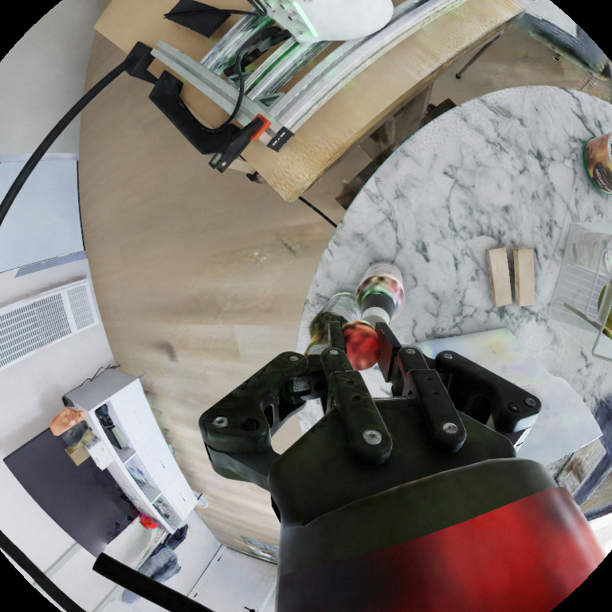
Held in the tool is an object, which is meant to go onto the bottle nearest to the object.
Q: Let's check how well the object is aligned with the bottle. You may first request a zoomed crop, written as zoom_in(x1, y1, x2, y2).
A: zoom_in(300, 280, 400, 380)
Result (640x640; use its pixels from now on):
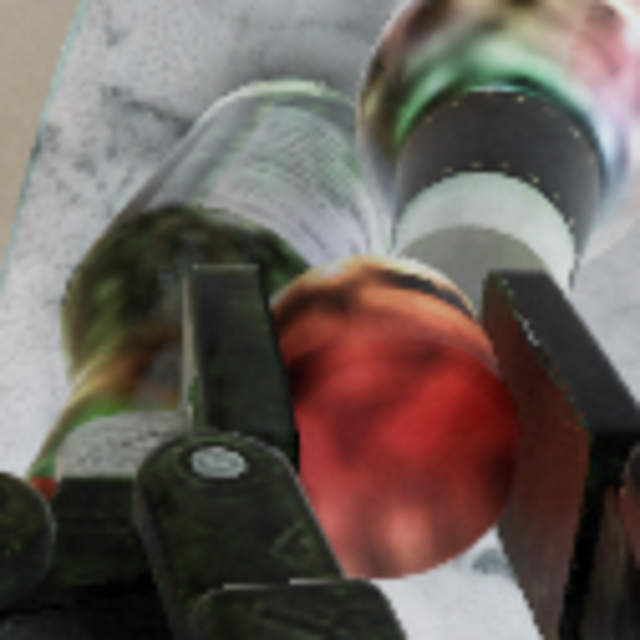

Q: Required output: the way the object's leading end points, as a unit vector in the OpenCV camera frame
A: [0.02, -0.31, 0.95]

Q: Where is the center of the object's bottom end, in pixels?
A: (363, 370)

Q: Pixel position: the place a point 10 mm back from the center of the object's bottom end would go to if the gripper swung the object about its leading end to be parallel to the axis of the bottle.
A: (348, 412)

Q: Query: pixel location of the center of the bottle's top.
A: (470, 315)

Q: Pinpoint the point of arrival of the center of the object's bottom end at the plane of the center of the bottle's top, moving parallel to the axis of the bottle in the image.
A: (391, 290)

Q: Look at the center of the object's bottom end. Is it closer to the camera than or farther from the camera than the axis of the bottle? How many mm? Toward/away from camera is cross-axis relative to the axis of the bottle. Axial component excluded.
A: 0.3 mm closer

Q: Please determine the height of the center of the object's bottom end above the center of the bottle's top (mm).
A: 21.9

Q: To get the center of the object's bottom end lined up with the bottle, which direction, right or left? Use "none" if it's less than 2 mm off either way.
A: right

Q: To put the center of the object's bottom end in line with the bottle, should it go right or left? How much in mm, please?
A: 9.2 mm right

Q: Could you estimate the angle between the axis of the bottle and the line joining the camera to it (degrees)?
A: 23

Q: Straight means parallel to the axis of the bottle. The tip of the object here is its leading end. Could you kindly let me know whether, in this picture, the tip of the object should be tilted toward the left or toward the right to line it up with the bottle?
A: The tip should be tilted toward the right.

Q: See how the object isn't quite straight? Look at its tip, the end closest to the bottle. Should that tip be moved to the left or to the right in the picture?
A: Right
